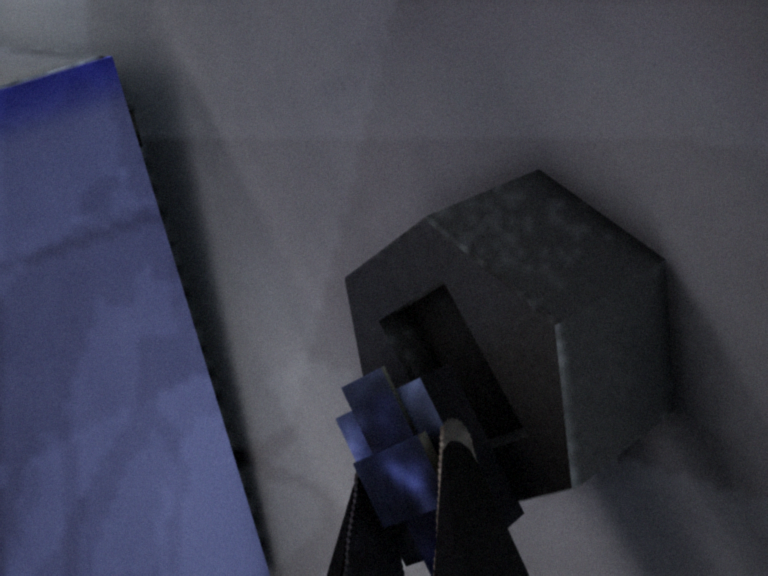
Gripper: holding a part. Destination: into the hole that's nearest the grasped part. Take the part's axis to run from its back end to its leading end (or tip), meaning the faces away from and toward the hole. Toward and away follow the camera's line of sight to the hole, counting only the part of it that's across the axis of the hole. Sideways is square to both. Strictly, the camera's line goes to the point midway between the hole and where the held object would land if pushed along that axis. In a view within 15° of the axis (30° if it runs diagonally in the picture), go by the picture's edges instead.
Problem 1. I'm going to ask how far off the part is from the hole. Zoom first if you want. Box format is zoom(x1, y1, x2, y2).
zoom(210, 136, 650, 576)
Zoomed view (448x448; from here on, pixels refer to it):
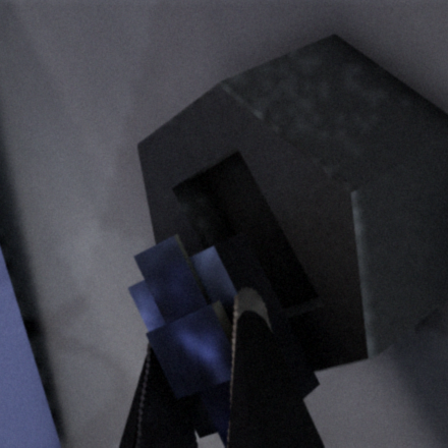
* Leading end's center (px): (236, 325)
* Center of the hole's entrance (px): (242, 243)
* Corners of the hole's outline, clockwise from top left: (171, 188), (236, 147), (323, 306), (248, 331)
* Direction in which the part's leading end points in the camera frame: [0.56, -0.18, 0.81]
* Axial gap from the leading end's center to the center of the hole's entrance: 4.2 mm
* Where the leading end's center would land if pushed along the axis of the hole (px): (253, 313)
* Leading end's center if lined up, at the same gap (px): (224, 254)
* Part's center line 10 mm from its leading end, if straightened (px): (191, 354)
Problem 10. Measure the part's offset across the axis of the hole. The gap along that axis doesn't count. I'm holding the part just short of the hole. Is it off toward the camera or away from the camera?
It's off away from the camera.
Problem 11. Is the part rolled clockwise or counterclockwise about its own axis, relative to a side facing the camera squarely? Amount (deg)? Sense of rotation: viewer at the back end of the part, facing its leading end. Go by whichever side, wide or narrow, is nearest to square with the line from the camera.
Clockwise, 9 deg
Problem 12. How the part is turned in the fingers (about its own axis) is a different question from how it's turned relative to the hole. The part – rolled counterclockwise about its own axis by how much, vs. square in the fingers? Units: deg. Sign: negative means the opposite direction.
-1
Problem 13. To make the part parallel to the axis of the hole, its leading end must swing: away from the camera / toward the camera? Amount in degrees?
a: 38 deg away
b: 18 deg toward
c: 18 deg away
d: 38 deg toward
b
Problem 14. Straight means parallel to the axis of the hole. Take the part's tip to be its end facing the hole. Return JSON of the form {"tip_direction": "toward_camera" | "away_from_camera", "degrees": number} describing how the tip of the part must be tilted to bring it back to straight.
{"tip_direction": "toward_camera", "degrees": 18}
